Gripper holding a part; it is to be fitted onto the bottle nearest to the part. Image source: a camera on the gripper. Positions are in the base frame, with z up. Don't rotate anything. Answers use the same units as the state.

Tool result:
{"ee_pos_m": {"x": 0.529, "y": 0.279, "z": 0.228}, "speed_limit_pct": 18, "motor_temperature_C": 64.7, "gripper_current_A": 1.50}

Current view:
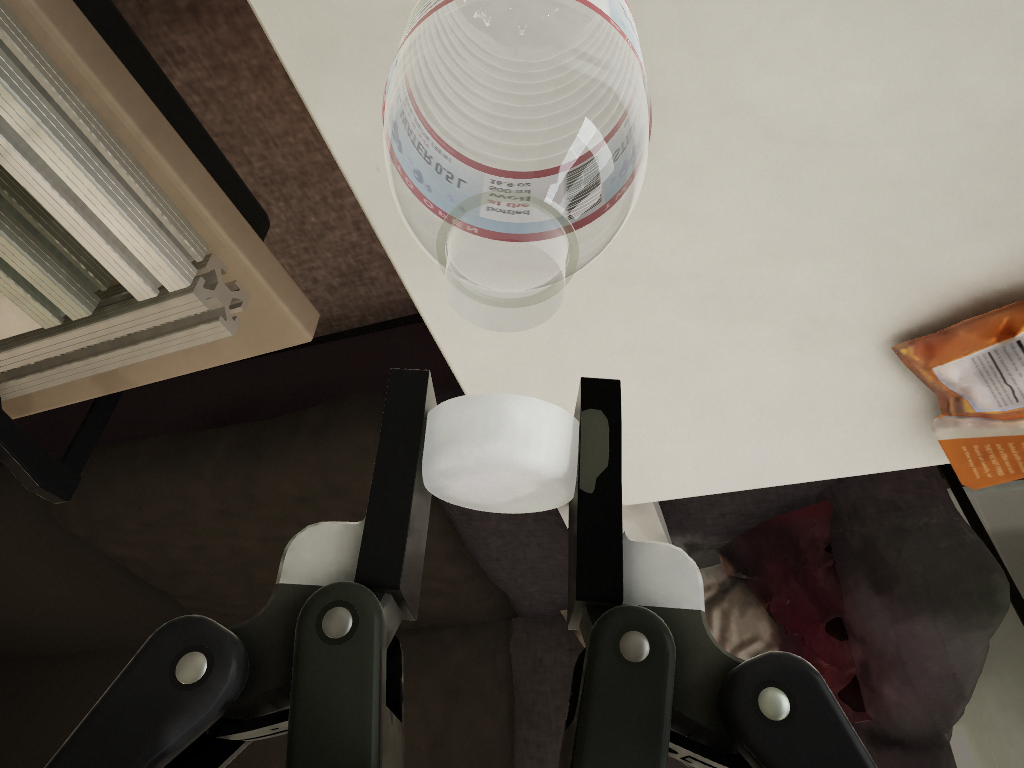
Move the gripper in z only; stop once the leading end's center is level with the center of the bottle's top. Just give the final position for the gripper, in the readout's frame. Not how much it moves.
{"x": 0.529, "y": 0.279, "z": 0.206}
